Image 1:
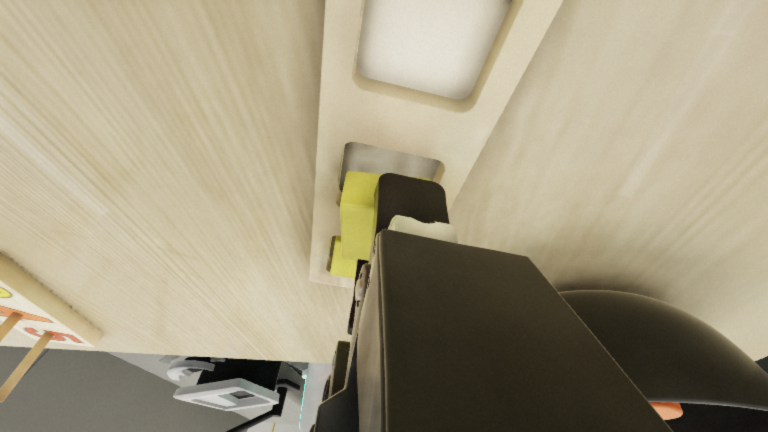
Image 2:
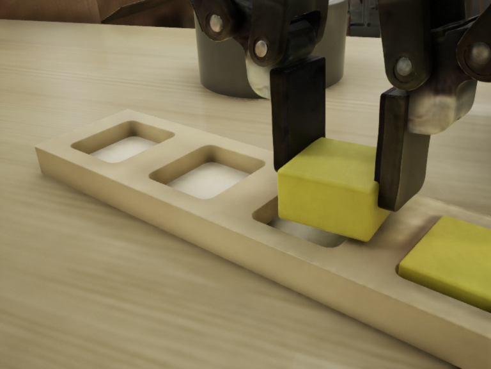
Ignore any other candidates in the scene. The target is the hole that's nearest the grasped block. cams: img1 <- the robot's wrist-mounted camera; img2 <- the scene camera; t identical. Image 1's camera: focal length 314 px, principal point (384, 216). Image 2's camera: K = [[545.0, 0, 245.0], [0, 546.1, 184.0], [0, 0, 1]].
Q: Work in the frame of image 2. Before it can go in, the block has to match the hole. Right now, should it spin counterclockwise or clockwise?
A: clockwise
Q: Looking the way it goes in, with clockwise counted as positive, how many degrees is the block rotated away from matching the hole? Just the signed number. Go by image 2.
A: -7
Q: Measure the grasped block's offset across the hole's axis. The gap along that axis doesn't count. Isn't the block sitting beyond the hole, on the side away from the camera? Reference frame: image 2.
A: No
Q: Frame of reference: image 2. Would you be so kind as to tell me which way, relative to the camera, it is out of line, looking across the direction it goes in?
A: Toward the camera
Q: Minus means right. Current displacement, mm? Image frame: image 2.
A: -7 mm
